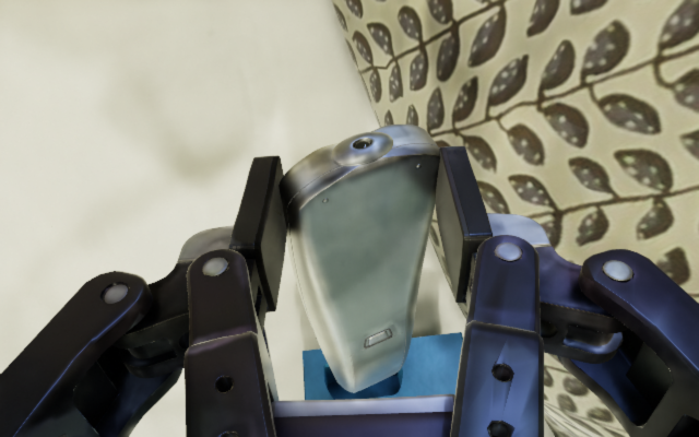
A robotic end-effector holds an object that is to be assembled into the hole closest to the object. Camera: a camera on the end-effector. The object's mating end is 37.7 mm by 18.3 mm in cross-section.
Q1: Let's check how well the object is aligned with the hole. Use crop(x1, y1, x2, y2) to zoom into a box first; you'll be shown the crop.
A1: crop(220, 110, 540, 430)
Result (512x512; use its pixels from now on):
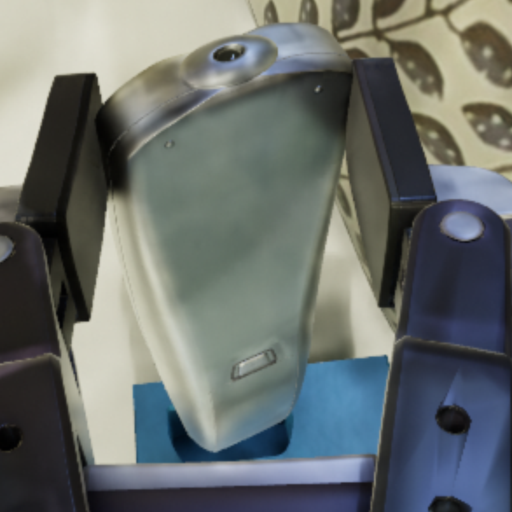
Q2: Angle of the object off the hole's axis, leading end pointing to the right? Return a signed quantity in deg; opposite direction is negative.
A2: 0
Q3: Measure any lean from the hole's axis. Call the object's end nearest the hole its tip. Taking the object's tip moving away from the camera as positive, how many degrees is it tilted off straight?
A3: 6°
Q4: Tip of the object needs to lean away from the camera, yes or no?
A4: No
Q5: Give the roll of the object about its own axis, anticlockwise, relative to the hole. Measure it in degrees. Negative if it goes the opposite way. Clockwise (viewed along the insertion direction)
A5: 17
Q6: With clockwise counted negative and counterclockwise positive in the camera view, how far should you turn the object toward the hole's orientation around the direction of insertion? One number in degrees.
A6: -17°
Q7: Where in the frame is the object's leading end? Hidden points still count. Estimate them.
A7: [240, 424]
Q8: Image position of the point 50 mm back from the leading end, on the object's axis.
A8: [239, 363]
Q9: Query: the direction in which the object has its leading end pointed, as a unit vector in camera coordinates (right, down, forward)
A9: [0.04, 0.59, 0.81]
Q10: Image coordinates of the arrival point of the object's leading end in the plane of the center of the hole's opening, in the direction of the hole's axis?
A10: [240, 428]
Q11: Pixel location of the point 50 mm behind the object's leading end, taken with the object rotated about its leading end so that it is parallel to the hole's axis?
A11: [239, 347]
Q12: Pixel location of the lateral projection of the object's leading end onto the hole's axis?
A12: [231, 423]
